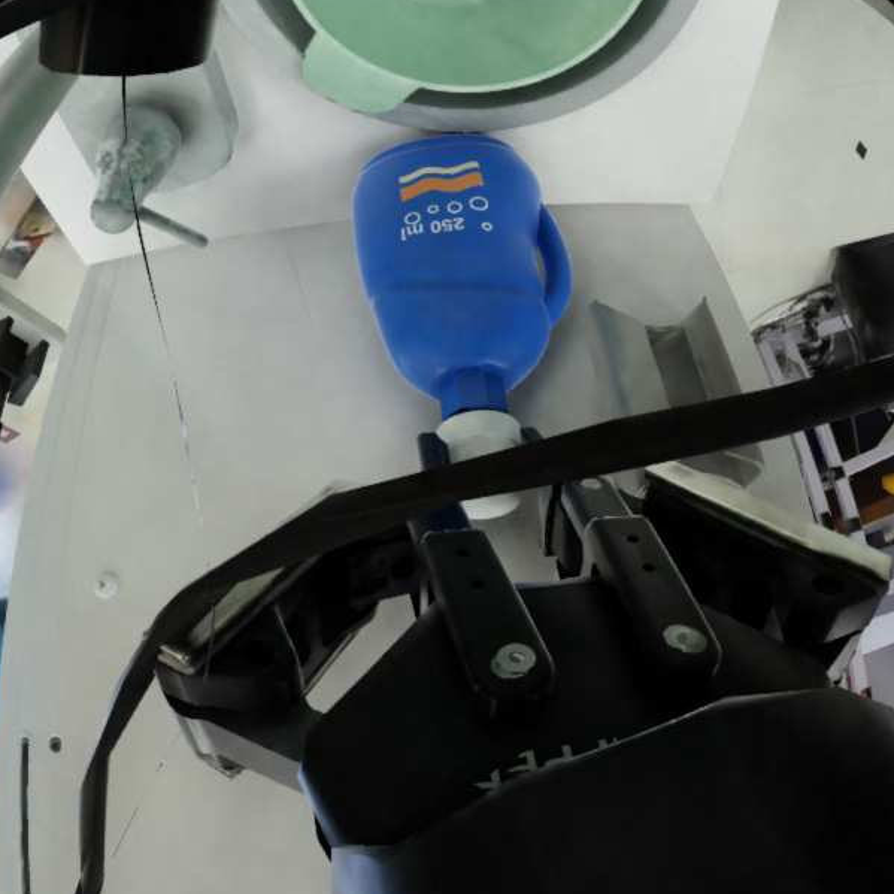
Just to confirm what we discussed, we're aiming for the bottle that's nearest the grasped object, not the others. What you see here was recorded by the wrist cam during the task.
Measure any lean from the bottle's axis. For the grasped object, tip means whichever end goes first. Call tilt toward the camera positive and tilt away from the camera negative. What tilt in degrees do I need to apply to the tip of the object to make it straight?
+3.6°
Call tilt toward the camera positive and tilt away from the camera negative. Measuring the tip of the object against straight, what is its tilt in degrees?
-3.6°
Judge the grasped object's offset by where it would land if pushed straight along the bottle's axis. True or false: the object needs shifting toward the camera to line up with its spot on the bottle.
True
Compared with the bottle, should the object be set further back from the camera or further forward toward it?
Further forward
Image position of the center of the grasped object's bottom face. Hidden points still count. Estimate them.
(477, 432)
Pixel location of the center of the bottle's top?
(475, 421)
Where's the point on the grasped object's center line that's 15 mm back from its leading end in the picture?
(483, 478)
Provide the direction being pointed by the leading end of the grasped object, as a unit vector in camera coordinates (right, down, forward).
[-0.03, -0.86, 0.51]
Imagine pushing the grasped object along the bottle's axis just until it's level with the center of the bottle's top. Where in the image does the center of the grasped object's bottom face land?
(476, 428)
